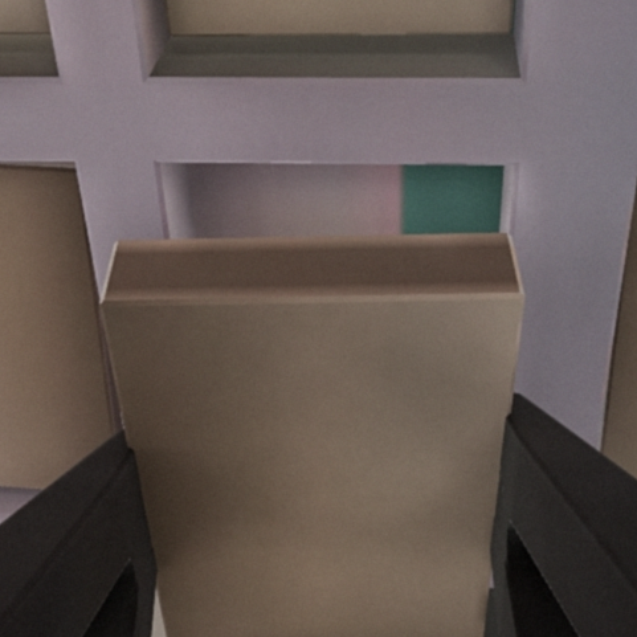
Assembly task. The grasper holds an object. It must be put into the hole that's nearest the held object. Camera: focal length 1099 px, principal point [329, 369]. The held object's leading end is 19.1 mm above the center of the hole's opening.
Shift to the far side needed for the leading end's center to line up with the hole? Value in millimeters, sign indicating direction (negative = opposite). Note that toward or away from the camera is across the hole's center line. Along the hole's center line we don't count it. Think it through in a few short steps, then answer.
Leading end at [319, 431], hole at [340, 367]
Gap along the axis ≈ 19.1 mm
Pushed straight in, it lands at [332, 332]
Its miss has a component of 33.7 px to the near side
Scale that way ≈ 6.47 px/mm
Offset = 33.7 / 6.47 = 5.2 mm
=> 5.2
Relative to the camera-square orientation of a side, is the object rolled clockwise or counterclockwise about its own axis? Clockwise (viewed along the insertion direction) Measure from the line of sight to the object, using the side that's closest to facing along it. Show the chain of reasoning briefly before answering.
Across its leading end, its midline runs from [149, 434] to [490, 428]
Square to the camera, that would run from [149, 431] to [489, 432]
So it's rolled about 2° counterclockwise
=> counterclockwise
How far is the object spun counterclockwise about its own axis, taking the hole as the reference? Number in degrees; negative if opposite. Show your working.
Across its leading end, its midline runs from [149, 434] to [490, 428]
Matched to the hole, that would run from [149, 436] to [490, 427]
So it's rolled about 1° clockwise
=> -1
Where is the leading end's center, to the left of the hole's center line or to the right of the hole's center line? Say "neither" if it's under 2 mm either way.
neither
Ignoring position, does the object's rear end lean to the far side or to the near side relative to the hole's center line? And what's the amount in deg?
far side, 4°
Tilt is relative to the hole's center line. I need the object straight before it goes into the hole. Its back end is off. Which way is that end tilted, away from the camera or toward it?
Away from the camera.
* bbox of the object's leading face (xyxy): [113, 230, 511, 582]
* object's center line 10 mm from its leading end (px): [319, 500]
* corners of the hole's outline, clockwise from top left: [156, 162], [516, 164], [488, 532], [205, 523]
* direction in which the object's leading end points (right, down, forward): [0.00, -0.66, 0.75]
